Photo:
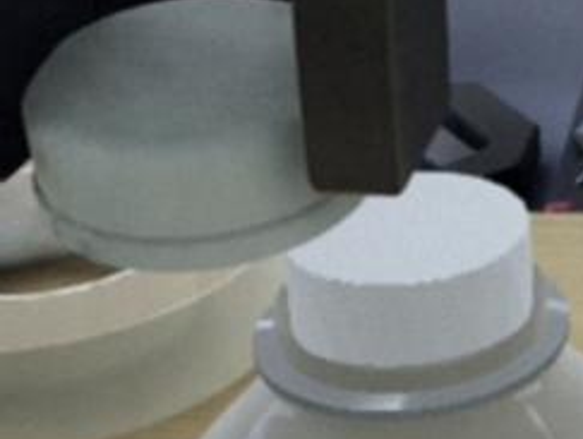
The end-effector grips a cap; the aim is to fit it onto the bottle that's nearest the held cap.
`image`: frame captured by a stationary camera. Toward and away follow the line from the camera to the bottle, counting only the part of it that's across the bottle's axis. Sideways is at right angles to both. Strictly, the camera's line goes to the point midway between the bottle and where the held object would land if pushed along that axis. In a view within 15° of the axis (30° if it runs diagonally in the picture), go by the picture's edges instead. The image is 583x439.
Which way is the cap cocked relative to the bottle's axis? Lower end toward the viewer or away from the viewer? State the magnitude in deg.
8 degrees away
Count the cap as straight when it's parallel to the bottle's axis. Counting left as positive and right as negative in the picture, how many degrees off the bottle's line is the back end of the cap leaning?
2°
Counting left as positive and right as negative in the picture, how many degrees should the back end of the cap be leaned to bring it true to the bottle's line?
-2°
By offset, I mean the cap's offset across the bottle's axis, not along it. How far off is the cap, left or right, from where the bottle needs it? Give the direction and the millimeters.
15.9 mm left
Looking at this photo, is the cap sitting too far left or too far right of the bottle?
It's sitting too far left.
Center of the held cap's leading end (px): [214, 176]
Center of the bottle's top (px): [406, 223]
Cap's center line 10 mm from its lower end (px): [197, 80]
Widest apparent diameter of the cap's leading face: 344 px
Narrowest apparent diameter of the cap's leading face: 175 px
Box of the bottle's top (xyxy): [280, 170, 530, 284]
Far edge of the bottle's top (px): [396, 171]
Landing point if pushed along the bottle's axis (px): [223, 243]
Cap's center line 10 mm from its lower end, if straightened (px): [201, 72]
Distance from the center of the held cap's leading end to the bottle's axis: 15.9 mm
